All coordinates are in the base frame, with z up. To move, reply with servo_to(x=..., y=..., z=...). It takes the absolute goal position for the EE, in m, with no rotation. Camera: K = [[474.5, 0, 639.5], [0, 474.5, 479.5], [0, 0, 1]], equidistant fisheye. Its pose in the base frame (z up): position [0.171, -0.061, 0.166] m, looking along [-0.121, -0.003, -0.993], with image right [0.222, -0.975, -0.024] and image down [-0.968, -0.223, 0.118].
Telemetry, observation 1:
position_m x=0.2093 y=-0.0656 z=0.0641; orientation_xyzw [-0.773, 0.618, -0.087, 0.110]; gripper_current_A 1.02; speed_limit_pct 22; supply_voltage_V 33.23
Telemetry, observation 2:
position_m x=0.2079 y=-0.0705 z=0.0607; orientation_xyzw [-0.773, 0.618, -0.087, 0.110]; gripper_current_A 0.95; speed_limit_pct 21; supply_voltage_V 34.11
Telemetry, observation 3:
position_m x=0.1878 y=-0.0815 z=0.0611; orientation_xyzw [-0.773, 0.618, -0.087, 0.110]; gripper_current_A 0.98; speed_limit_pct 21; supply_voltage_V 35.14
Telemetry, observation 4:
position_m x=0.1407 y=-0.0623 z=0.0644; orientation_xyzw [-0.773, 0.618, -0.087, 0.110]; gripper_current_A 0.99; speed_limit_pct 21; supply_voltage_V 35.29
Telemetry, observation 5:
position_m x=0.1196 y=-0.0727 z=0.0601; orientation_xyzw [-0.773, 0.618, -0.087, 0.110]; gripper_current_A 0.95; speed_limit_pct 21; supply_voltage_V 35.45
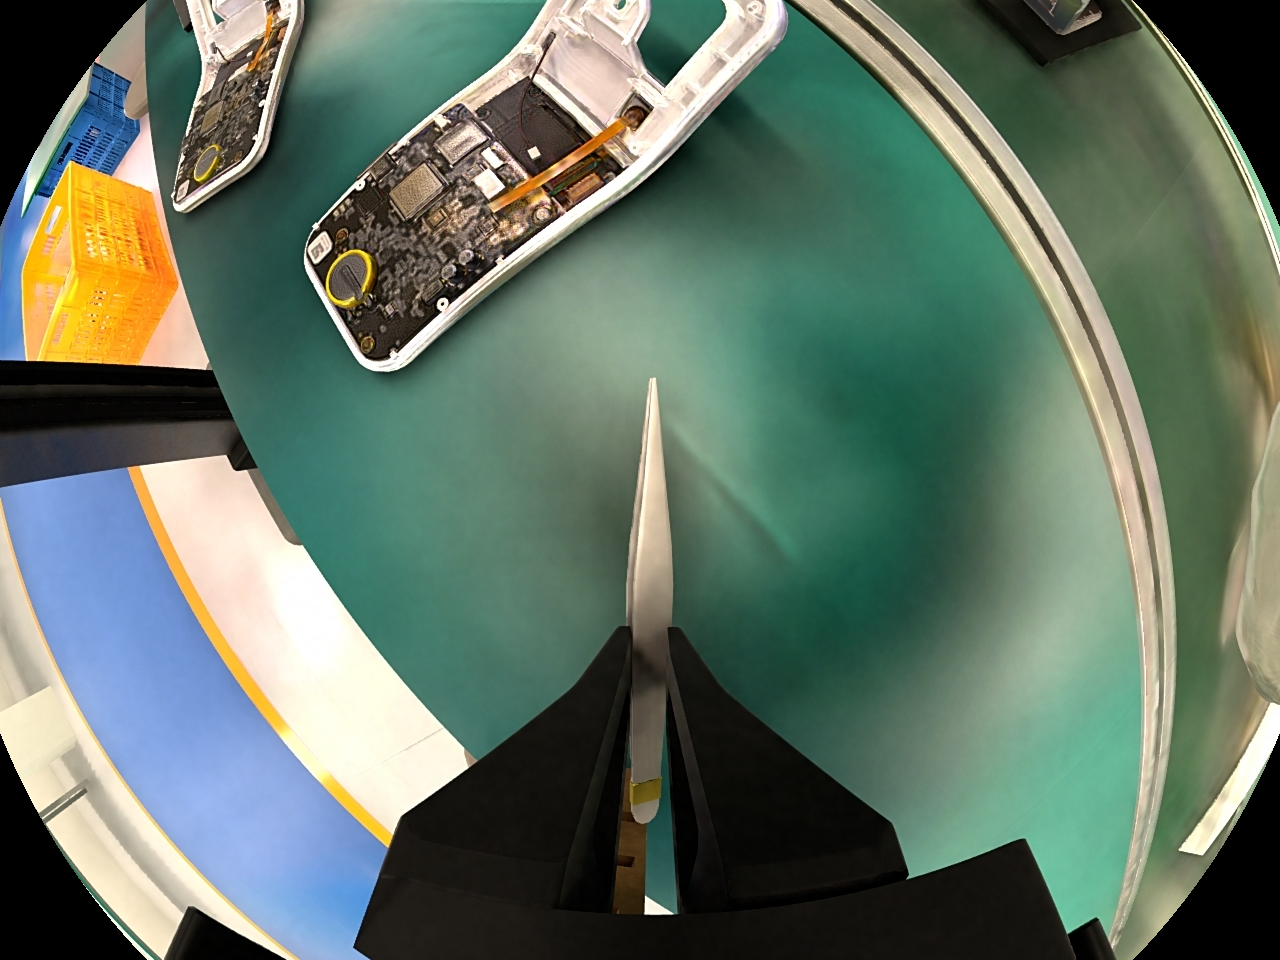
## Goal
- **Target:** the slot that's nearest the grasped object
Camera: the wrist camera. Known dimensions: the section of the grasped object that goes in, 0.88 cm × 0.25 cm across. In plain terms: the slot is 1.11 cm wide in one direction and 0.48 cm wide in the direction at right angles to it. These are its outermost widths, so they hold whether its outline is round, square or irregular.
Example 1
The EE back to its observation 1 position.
servo_to(x=0.2093, y=-0.0656, z=0.0641)
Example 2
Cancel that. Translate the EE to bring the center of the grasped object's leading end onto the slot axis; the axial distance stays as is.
servo_to(x=0.1195, y=-0.0676, z=0.0647)
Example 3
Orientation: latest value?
[-0.773, 0.618, -0.087, 0.110]
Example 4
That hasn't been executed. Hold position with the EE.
servo_to(x=0.1196, y=-0.0727, z=0.0601)
